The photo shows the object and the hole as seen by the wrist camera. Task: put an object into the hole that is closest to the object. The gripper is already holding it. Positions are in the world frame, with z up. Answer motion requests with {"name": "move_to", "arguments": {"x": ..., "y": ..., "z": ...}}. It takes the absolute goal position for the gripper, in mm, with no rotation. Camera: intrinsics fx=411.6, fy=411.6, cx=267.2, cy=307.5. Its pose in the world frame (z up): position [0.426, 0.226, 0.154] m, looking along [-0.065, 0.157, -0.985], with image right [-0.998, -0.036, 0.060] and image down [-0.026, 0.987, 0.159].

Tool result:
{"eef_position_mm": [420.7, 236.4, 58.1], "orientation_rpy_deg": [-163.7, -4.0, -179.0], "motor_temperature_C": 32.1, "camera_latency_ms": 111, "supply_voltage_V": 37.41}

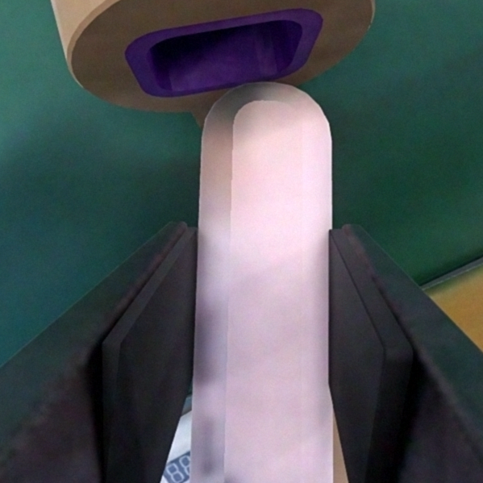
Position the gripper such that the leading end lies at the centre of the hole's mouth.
{"name": "move_to", "arguments": {"x": 430.3, "y": 233.5, "z": 74.3}}

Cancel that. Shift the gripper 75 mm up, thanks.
{"name": "move_to", "arguments": {"x": 420.7, "y": 236.4, "z": 133.1}}

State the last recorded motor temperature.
32.1 C
